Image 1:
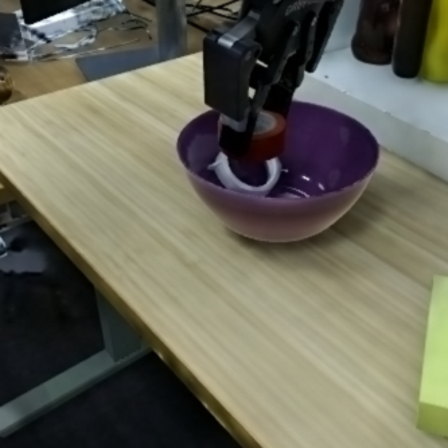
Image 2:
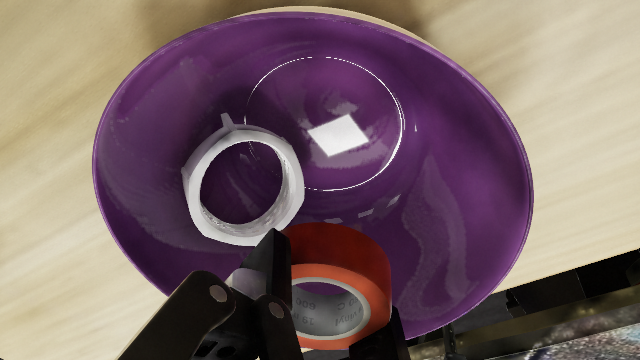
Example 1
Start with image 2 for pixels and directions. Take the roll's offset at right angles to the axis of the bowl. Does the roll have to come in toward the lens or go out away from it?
in

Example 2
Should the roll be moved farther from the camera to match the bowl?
No

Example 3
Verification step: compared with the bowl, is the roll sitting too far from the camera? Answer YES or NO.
YES

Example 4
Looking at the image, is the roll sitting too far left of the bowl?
No

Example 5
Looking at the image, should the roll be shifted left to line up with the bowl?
Yes
